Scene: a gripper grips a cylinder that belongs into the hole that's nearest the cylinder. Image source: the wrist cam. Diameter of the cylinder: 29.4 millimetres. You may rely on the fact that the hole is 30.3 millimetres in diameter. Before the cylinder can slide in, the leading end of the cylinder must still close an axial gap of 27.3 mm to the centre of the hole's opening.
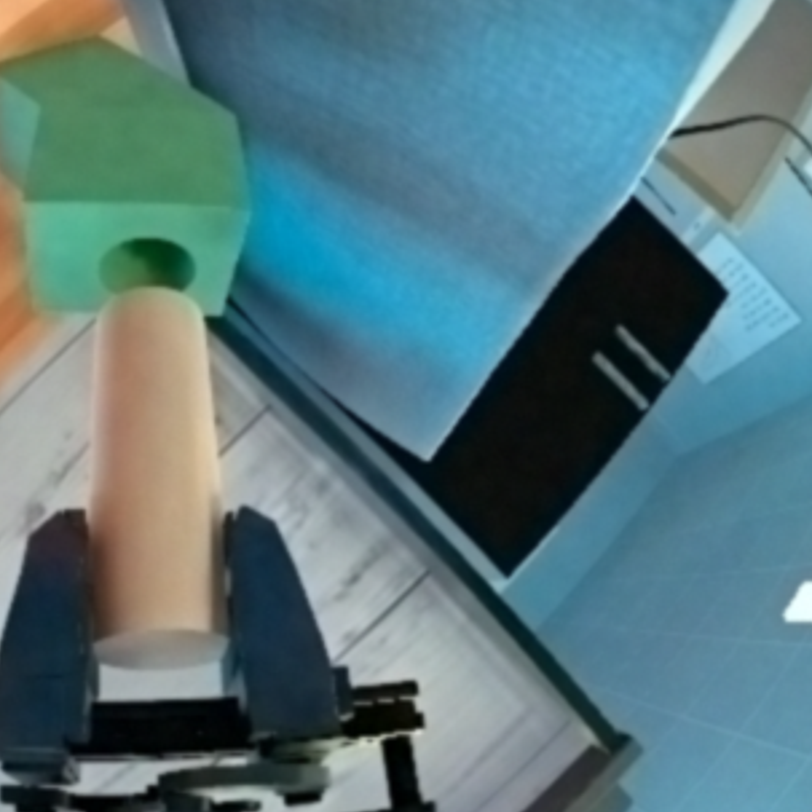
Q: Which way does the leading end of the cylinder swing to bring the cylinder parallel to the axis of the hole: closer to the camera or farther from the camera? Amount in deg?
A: closer, 9°
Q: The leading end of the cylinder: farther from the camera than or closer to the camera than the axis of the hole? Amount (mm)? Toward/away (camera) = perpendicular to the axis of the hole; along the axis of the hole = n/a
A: closer, 8.2 mm
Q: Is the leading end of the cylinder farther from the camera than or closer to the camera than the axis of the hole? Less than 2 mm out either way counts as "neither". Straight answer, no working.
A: closer
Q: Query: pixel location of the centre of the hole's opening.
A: (147, 271)
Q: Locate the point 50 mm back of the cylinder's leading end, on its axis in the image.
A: (154, 483)
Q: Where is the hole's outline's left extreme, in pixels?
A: (97, 273)
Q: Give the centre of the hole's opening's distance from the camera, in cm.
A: 19.7 cm
